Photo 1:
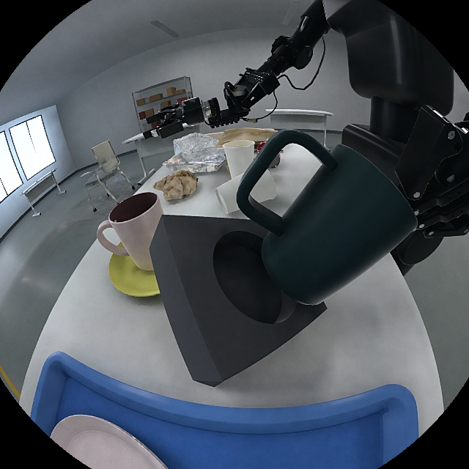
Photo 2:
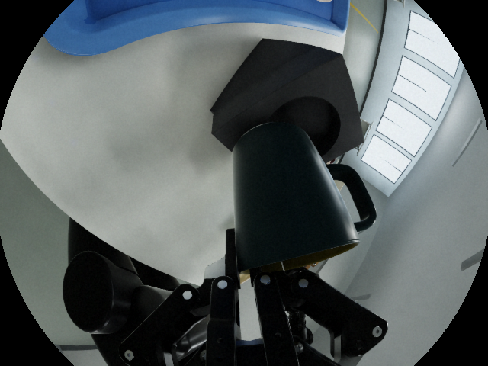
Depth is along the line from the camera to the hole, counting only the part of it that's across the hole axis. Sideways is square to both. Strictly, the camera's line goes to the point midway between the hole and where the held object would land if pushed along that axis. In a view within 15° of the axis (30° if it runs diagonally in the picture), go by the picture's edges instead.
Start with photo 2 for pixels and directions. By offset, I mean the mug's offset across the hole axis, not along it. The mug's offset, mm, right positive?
-35 mm

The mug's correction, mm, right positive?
35 mm

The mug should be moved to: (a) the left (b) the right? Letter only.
b

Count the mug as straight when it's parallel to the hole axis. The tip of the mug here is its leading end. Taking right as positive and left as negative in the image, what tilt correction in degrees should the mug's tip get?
-1.9°

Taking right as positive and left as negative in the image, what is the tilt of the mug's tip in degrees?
1.9°

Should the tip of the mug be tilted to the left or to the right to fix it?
The tip should be tilted to the left.

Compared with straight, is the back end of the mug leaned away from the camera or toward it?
Away from the camera

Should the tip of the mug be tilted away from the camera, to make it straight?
Yes

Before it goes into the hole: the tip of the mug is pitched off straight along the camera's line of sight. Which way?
Toward the lens
